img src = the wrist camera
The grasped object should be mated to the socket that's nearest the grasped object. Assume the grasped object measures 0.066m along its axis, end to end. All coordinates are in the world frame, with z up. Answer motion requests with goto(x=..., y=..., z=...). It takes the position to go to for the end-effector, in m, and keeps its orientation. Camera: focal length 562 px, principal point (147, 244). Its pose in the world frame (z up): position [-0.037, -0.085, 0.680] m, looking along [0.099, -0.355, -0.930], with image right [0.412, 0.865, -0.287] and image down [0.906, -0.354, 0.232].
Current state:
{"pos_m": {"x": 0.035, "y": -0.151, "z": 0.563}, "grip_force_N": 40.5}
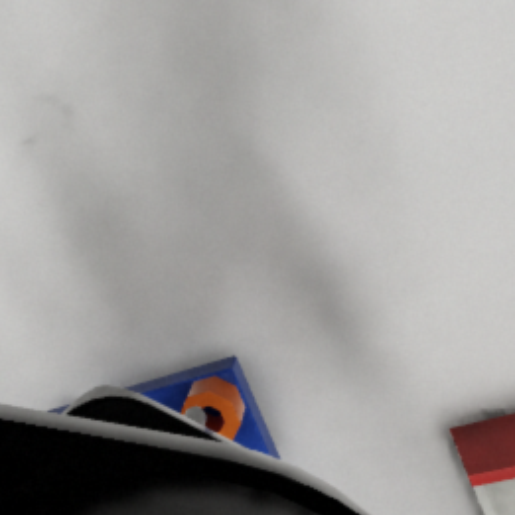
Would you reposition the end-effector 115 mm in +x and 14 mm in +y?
goto(x=0.150, y=-0.137, z=0.563)
